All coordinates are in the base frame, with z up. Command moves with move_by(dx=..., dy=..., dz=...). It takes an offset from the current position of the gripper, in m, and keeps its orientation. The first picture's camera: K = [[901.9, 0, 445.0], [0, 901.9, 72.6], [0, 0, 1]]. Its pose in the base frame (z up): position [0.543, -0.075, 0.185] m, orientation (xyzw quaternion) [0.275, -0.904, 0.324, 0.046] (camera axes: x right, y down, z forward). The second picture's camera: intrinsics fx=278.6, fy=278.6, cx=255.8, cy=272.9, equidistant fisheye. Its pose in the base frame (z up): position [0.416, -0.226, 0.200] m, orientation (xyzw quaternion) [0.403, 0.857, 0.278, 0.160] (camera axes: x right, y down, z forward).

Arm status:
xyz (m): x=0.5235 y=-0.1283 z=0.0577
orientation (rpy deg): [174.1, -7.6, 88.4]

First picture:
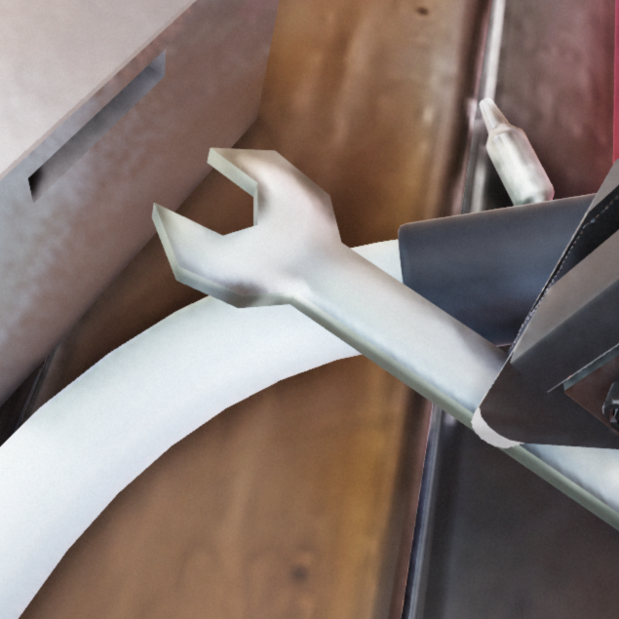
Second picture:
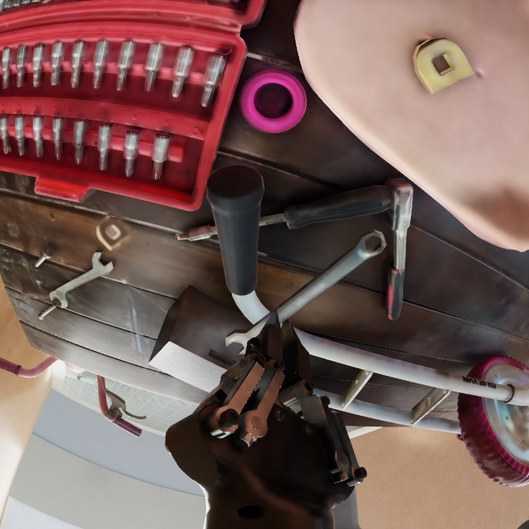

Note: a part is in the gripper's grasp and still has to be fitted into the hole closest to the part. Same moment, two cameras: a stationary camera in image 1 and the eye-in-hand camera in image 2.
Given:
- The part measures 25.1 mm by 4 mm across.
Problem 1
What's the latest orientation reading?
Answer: [174.1, -7.6, 88.4]
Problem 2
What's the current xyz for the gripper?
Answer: x=0.5235 y=-0.1283 z=0.0577
